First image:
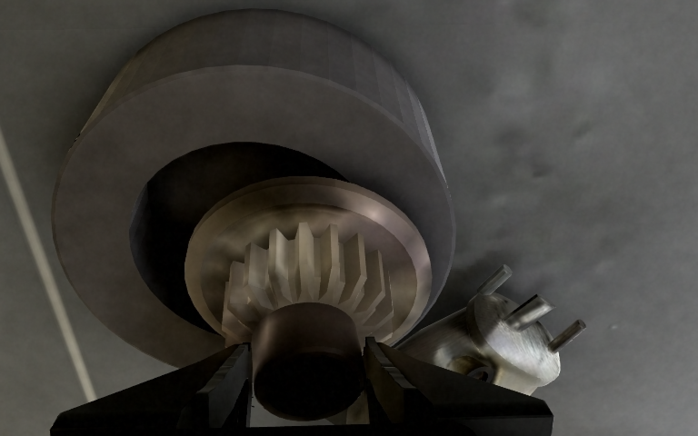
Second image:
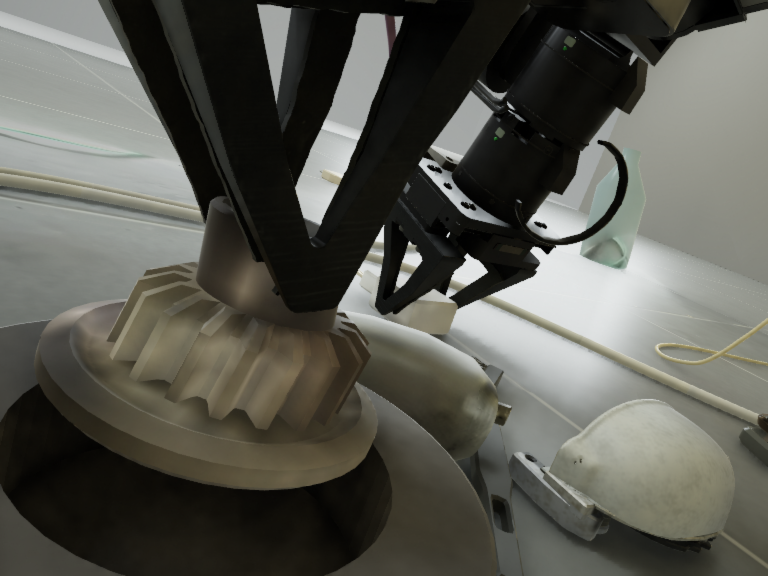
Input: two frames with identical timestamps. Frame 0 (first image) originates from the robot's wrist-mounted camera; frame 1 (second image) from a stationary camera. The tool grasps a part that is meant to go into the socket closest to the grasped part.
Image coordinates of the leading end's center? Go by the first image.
(310, 272)
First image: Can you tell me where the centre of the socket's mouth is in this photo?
(258, 254)
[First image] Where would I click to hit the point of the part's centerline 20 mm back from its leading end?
(309, 318)
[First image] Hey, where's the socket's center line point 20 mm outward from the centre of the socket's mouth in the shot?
(253, 295)
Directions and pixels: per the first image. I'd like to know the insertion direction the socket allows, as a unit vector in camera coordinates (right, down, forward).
[-0.04, -0.59, 0.81]
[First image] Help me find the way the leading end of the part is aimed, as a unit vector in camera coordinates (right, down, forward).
[-0.04, -0.63, 0.77]
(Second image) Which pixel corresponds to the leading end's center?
(217, 391)
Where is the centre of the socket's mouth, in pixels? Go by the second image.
(215, 445)
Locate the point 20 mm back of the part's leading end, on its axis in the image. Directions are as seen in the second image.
(244, 317)
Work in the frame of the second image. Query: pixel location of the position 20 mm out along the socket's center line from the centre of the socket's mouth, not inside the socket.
(240, 364)
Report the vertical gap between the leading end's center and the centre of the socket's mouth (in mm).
4
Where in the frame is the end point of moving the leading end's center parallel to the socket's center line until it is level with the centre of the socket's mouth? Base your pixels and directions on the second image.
(213, 404)
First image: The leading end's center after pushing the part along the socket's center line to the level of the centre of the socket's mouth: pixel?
(310, 265)
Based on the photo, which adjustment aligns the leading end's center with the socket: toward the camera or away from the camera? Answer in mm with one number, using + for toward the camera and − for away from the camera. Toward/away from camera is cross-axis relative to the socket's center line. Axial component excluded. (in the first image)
+4
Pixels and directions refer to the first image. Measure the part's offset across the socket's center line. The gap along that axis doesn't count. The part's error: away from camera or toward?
Away from the camera.
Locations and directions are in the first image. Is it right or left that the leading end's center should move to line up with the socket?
Left
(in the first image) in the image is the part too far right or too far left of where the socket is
too far right
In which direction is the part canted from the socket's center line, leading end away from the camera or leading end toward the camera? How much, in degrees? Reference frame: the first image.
3.5 degrees toward
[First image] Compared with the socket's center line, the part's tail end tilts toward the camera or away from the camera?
Away
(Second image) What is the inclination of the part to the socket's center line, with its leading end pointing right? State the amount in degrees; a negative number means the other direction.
-3.1
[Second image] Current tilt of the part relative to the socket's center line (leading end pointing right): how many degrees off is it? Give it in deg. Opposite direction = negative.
-3.1
